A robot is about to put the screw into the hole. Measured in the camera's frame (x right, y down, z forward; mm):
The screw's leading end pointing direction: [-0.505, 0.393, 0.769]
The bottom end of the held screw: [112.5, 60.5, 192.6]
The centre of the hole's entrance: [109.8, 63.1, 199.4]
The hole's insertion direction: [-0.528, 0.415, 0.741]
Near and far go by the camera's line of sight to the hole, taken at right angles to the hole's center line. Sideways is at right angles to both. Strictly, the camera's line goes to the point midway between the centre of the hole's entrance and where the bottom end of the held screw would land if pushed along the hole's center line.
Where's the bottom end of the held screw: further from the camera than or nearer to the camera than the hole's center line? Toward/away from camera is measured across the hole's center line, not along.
nearer

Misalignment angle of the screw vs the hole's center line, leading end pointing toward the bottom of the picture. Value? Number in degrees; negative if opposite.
-2

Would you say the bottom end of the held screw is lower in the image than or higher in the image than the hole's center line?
lower

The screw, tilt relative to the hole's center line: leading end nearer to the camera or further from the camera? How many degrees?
further, 2°
